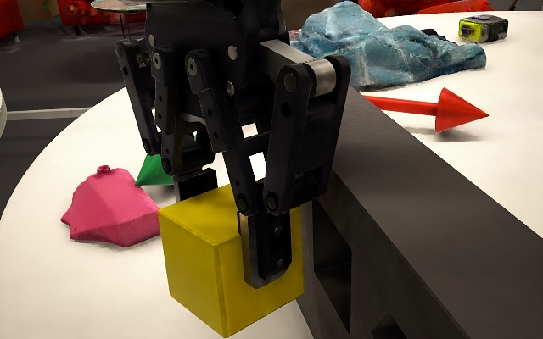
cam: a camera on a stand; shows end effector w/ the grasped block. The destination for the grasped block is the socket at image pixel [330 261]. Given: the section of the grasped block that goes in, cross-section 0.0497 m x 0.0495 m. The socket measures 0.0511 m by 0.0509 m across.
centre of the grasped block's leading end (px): (271, 235)
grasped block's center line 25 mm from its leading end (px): (233, 253)
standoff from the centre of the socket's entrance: 22 mm
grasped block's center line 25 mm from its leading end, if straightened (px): (224, 245)
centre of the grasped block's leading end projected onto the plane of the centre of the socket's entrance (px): (311, 227)
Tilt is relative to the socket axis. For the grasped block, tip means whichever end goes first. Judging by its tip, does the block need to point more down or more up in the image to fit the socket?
down
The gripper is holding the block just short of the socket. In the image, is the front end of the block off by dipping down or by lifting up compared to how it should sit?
up
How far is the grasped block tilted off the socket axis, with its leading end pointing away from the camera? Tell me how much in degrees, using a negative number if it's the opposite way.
23
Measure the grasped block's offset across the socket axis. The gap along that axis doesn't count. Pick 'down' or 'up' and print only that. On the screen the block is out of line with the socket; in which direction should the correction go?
down
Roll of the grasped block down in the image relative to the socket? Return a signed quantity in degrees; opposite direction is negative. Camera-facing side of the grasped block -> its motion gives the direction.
-6
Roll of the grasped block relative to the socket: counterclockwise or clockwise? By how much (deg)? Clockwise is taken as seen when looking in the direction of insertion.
6 degrees counterclockwise
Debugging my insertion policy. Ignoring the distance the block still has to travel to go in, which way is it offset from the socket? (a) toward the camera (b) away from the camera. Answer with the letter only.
b
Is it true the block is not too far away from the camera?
No
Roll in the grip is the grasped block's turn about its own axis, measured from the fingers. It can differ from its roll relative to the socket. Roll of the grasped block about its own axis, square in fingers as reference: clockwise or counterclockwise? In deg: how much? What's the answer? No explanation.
0 degrees
